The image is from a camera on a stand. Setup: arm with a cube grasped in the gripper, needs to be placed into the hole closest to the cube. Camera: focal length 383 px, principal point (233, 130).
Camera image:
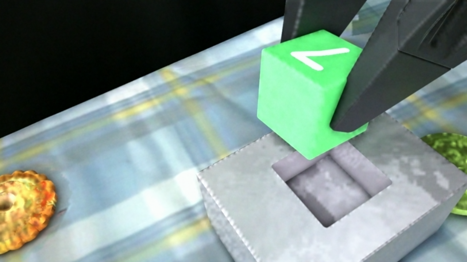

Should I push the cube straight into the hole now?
Not yet. Tilt the cube's top 3° to the left and 11° nearer to the camera, pivoting on its bottom. Roll it 3° clockwise, as seen from its top. Move the cube 10 mm to the right and 16 mm nearer to the camera. Then slide it straight in.
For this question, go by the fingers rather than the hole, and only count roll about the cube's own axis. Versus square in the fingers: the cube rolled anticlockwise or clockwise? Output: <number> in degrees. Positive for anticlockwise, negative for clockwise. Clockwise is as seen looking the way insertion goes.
+11
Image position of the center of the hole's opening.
(330, 174)
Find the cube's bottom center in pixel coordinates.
(310, 124)
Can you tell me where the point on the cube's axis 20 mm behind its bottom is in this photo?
(318, 80)
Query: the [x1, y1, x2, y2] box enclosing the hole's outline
[270, 128, 393, 229]
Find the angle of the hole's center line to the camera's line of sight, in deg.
35
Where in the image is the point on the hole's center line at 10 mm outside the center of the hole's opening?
(333, 158)
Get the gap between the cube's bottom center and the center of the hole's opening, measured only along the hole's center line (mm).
8
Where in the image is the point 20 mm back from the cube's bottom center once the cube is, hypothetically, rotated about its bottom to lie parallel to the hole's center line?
(314, 86)
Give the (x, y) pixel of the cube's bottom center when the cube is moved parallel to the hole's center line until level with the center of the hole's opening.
(309, 137)
